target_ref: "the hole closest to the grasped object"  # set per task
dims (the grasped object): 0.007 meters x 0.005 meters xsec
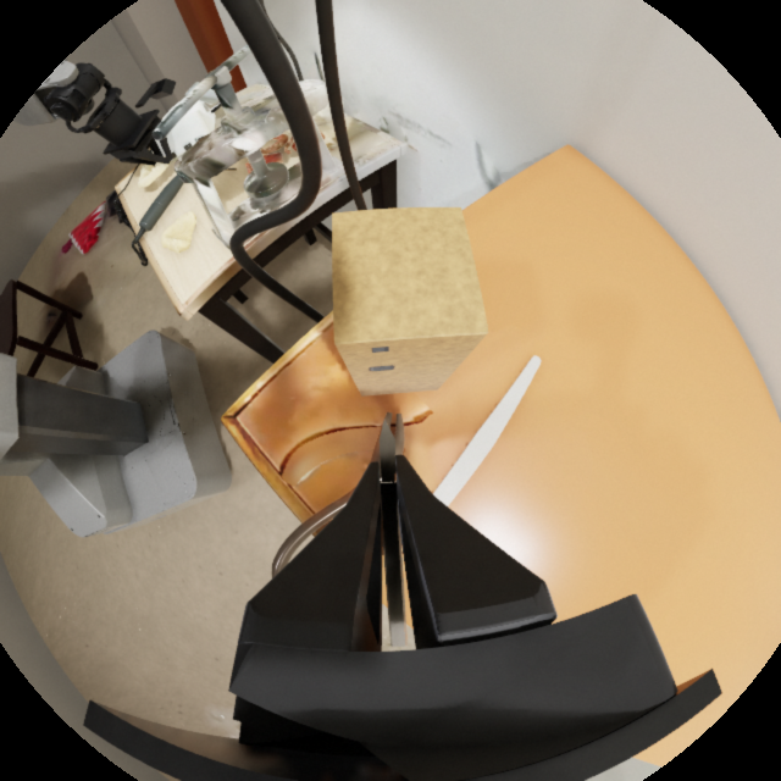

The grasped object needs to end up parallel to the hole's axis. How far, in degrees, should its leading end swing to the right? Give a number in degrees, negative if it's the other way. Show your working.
Leading end at [384, 418]
50 mm back along its center line: [392, 546]
If it were straight, that would be at [396, 547]
The difference has a component of 3.3 px to the left
At about 2.62 px/mm, that's 3.3 / 2.62 = 1.3 mm
Its tail end leans asin(1.3 / 50) = 1° that way, so its leading end points to the right
Answer: -1
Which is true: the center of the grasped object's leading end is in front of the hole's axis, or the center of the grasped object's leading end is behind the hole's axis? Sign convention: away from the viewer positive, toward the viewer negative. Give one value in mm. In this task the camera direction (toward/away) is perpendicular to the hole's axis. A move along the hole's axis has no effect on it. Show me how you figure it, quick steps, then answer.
Leading end at [384, 418], hole at [381, 368]
Gap along the axis ≈ 17.8 mm
Pushed straight in, it lands at [381, 372]
Its miss has a component of 3.7 px away from the viewer
Scale that way ≈ 0.61 px/mm
Offset = 3.7 / 0.61 = 6.1 mm
Answer: 6.1
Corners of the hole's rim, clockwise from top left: [370, 367], [393, 365], [392, 369], [371, 371]
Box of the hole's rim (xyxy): [370, 365, 393, 371]
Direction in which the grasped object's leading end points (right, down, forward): [-0.06, -0.99, 0.14]
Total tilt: 2°
